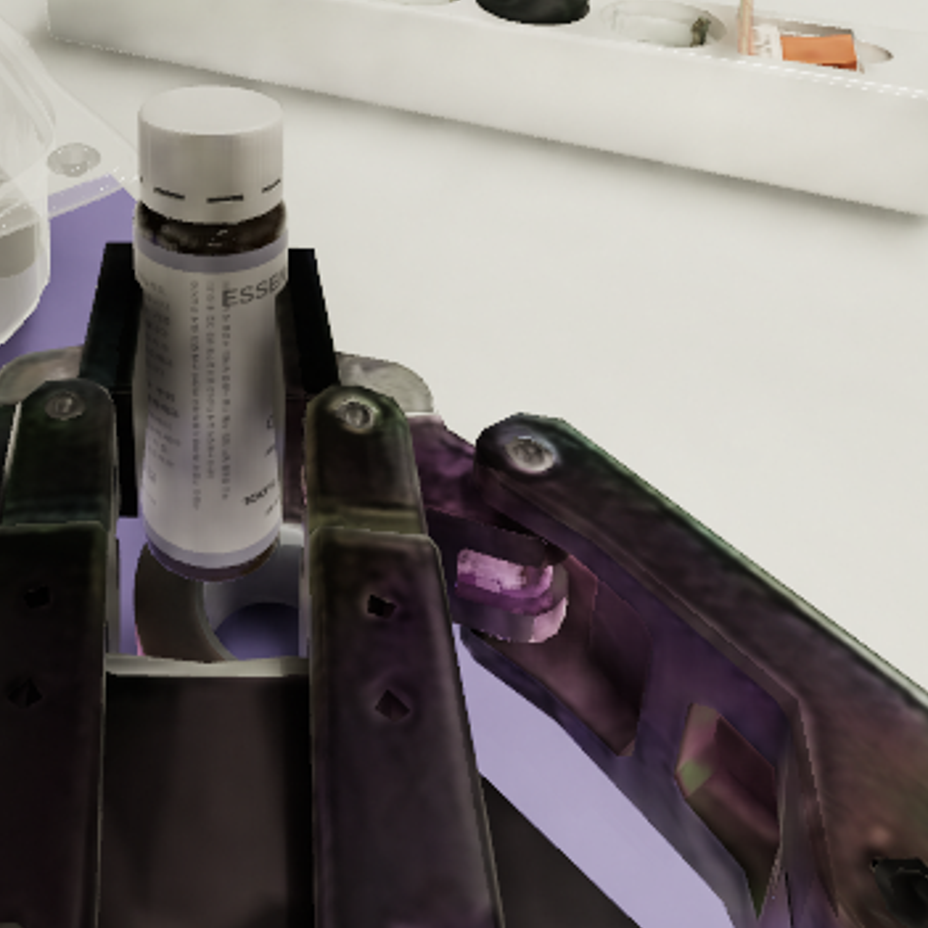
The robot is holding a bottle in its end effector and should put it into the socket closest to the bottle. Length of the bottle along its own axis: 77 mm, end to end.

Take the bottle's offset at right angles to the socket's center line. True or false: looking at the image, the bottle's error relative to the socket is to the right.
False
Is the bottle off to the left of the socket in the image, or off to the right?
It's off to the left.
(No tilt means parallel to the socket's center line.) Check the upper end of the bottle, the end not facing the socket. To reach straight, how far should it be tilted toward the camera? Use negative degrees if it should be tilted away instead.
11°
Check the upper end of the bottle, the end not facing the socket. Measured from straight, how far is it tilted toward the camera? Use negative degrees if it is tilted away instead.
-11°
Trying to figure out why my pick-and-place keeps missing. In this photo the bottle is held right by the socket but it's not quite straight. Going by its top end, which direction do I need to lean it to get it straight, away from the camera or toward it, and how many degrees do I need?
Toward the camera, 11°
